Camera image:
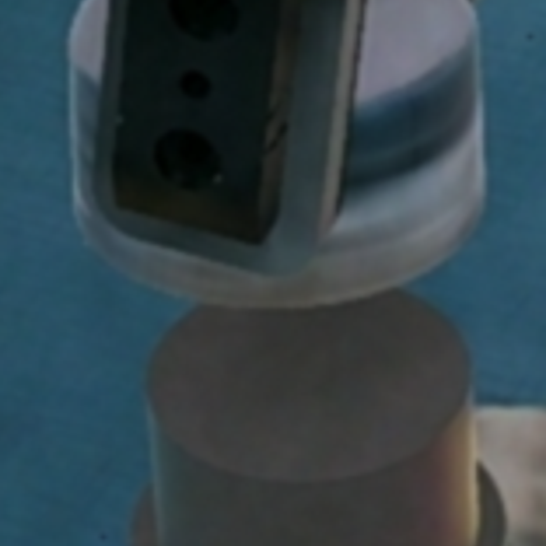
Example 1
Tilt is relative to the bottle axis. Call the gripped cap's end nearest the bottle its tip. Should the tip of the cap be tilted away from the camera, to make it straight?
Yes
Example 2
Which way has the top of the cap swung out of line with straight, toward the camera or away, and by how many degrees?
Away from the camera, 6°
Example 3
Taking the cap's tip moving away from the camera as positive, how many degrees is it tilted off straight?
-6°
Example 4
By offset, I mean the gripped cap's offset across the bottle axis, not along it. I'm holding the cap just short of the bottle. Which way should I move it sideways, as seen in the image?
Right.
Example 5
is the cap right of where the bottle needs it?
no
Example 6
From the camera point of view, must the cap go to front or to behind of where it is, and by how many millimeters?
To front, 8.7 mm
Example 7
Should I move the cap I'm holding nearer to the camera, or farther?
I should move it nearer.
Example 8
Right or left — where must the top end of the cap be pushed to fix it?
It must be pushed to the left.
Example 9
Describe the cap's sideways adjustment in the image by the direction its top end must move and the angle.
Left, 2°
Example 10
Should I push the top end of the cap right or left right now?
Left
